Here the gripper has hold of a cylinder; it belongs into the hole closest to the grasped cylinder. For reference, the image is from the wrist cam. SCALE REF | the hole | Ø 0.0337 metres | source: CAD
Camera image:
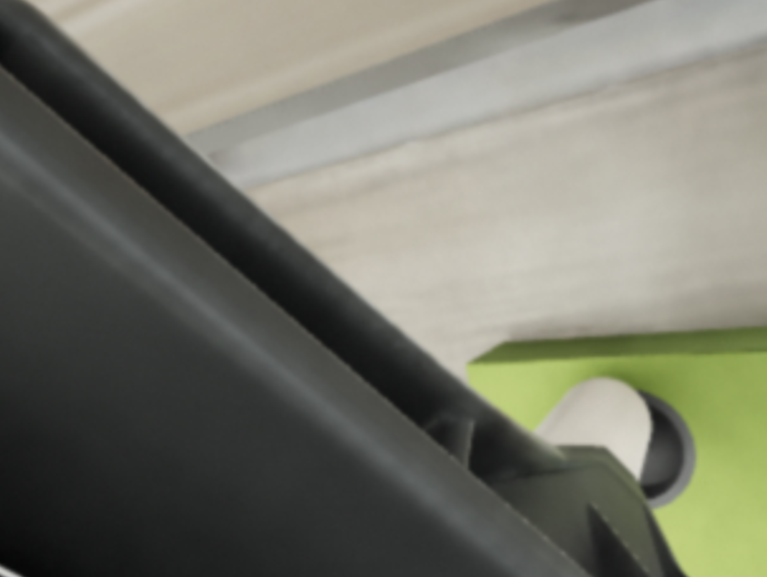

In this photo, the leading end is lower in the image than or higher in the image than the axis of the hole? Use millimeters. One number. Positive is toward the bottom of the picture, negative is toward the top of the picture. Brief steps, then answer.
Leading end at x=603, y=424, hole at x=629, y=451
Gap along the axis ≈ 3.5 mm
Pushed straight in, it lands at x=606, y=420
Its miss has a component of 28.0 px toward the top of the picture
Scale that way ≈ 3.02 px/mm
Offset = 28.0 / 3.02 = 9.3 mm
Answer: -9.3

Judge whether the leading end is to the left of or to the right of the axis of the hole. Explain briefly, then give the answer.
Leading end at x=603, y=424, hole at x=629, y=451
Gap along the axis ≈ 3.5 mm
Pushed straight in, it lands at x=606, y=420
Its miss has a component of 24.1 px to the left
Scale that way ≈ 3.17 px/mm
Offset = 24.1 / 3.17 = 7.6 mm
Answer: Left

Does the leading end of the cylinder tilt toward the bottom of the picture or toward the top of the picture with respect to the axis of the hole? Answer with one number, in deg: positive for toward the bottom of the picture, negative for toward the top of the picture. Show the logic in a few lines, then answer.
Leading end at x=603, y=424
10 mm back along its center line: x=598, y=434
If it were straight, that would be at x=594, y=436
The difference has a component of 2.7 px toward the top of the picture
At about 3.22 px/mm, that's 2.7 / 3.22 = 0.8 mm
Its back end leans asin(0.8 / 10) = 5° that way, so its leading end points toward the bottom of the picture
Answer: 5
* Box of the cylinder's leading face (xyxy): [556, 377, 651, 469]
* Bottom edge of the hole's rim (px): x=628, y=500
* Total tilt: 8°
